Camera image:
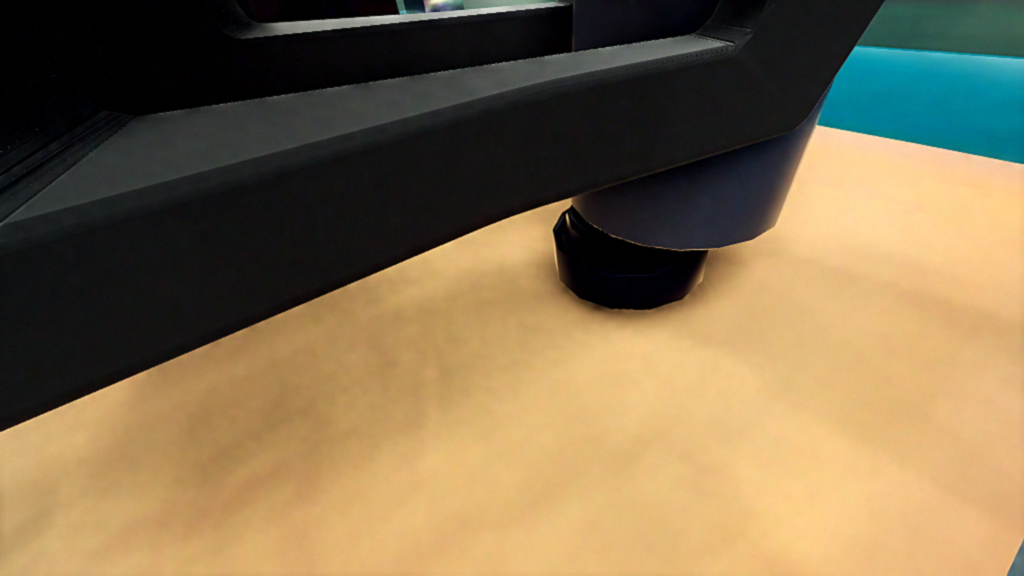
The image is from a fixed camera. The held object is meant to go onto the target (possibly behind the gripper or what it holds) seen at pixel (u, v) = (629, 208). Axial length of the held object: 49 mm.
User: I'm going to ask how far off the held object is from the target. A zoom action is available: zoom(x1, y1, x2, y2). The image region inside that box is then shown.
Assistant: zoom(510, 0, 850, 340)
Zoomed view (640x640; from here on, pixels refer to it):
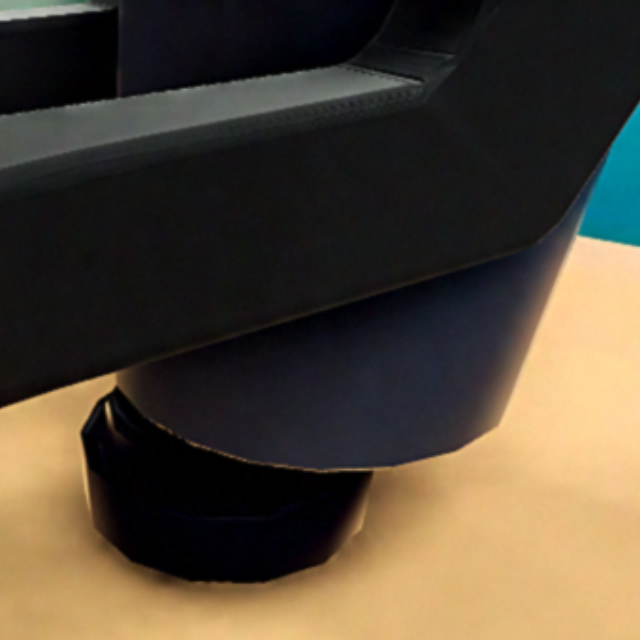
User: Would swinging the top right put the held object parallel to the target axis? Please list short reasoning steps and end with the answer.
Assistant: Leading end at (299, 369)
20 mm back along its center line: (350, 95)
If it were straight, that would be at (332, 99)
The difference has a component of 18.1 px right
At about 16.44 px/mm, that's 18.1 / 16.44 = 1.1 mm
Its top leans asin(1.1 / 20) = 3° that way, so its leading end points left
Answer: No
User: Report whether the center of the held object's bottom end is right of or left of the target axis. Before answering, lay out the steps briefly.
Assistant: Leading end at (299, 369), target at (225, 392)
Gap along the axis ≈ 1.6 mm
Pushed straight on, it lands at (296, 386)
Its miss has a component of 71.1 px right
Scale that way ≈ 12.47 px/mm
Offset = 71.1 / 12.47 = 5.7 mm
Answer: Right
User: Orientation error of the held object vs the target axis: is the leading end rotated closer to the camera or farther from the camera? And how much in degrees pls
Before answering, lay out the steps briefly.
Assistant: If it were straight, the held object would be seen about 60° from end-on
It's seen about 63° from end-on
Its top leans 63 - 60 = 3° farther from the camera, so its leading end points closer to the camera
Answer: Closer, 3°
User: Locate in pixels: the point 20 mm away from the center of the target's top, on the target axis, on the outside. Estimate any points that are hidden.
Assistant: (239, 137)
